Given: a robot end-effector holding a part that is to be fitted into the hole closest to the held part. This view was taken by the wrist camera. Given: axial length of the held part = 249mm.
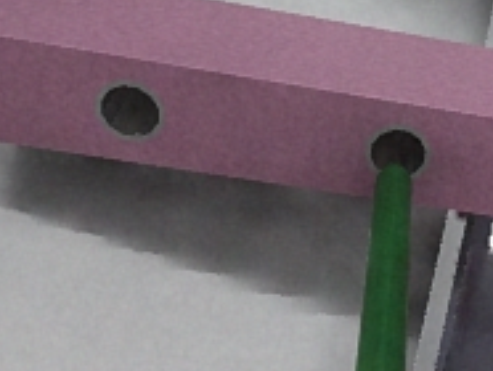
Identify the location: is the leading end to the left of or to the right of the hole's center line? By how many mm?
left, 0.6 mm
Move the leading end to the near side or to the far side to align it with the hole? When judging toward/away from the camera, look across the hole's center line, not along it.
near side
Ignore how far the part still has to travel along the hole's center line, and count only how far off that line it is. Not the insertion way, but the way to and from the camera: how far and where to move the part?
3.0 mm closer to the camera
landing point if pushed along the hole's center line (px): [395, 164]
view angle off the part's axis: 30.2 degrees
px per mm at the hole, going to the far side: 3.5
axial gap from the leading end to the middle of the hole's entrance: 1.4 mm
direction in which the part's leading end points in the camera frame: [-0.02, -0.55, 0.84]
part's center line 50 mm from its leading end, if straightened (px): [389, 294]
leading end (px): [394, 167]
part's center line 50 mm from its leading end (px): [386, 291]
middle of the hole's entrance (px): [397, 153]
